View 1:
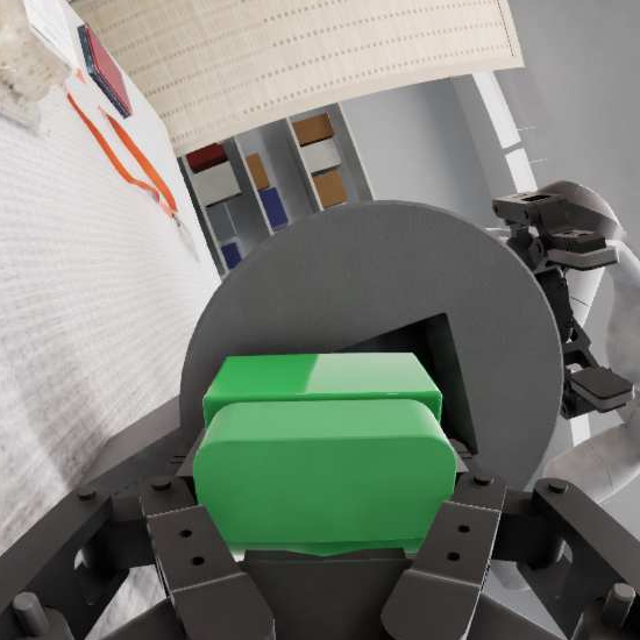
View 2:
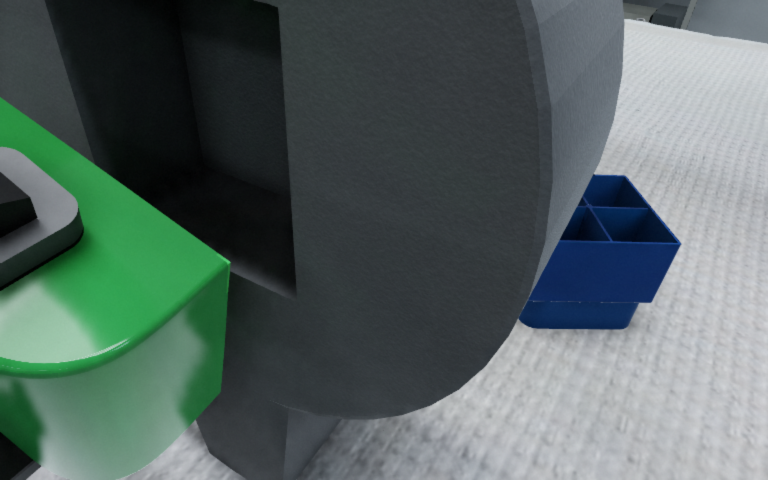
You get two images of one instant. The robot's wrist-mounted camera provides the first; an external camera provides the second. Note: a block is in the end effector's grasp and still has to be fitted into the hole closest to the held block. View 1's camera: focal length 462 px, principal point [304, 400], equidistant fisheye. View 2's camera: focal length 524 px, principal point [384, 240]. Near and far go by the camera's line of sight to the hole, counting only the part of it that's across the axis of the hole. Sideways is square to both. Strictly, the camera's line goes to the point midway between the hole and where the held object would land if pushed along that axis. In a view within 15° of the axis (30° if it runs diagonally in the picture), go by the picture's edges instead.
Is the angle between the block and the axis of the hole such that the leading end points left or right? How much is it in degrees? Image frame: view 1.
6° right
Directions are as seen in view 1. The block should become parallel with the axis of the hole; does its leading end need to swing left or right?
Left
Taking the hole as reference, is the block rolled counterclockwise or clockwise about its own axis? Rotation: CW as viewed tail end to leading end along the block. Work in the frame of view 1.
Clockwise
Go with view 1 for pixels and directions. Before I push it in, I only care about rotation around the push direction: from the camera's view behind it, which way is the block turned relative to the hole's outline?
Clockwise
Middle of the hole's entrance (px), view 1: [391, 415]
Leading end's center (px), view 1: [322, 440]
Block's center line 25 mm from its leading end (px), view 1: [323, 477]
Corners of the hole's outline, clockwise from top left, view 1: [284, 370], [445, 311], [479, 453], [339, 508]
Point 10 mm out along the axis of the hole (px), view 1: [398, 425]
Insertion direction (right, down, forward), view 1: [-0.09, -0.33, 0.94]
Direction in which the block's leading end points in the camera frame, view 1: [0.01, -0.37, 0.93]
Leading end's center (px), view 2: [120, 263]
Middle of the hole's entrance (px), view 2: [171, 138]
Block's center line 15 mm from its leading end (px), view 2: [63, 305]
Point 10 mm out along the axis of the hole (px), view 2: [133, 155]
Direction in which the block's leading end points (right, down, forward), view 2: [0.50, -0.58, 0.64]
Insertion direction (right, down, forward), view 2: [0.50, -0.49, 0.71]
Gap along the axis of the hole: 15.2 mm
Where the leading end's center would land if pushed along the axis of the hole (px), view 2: [170, 232]
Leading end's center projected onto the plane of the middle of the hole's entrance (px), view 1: [316, 424]
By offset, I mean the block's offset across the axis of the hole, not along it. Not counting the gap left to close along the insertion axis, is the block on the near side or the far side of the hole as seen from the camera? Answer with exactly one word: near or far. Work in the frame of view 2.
far
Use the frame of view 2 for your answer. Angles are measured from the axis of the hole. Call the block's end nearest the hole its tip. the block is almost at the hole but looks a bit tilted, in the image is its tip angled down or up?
its tip is angled up.
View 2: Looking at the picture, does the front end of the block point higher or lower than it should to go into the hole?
higher
